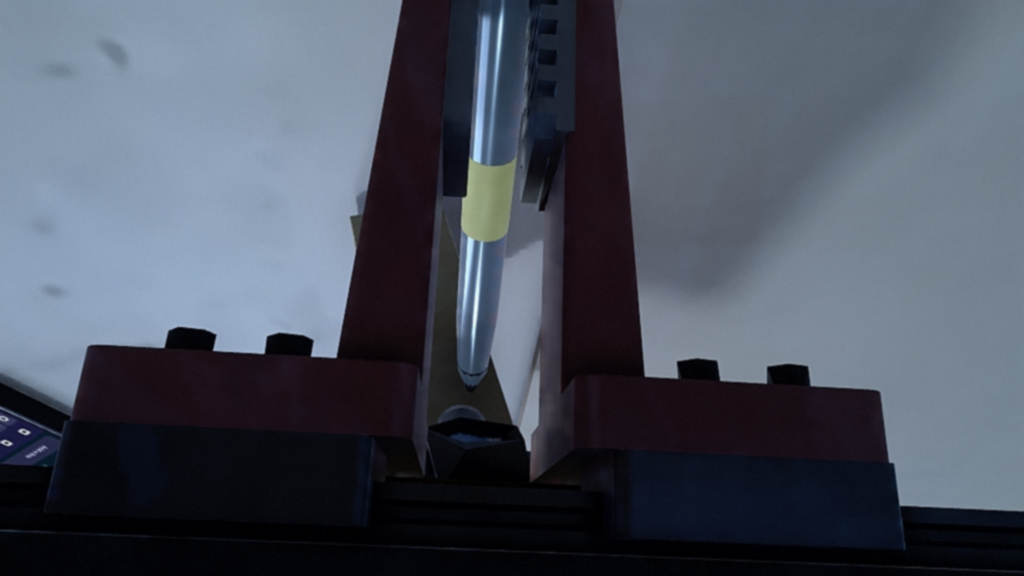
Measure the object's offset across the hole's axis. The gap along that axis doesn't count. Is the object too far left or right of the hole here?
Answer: right
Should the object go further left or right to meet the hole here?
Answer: left
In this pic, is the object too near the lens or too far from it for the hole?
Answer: Too far
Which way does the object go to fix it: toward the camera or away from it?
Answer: Toward the camera, 7.9 mm.
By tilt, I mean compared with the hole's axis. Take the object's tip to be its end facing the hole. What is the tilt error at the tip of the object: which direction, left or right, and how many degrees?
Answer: Left, 3°
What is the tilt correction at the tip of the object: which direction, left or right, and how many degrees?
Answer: Right, 3°
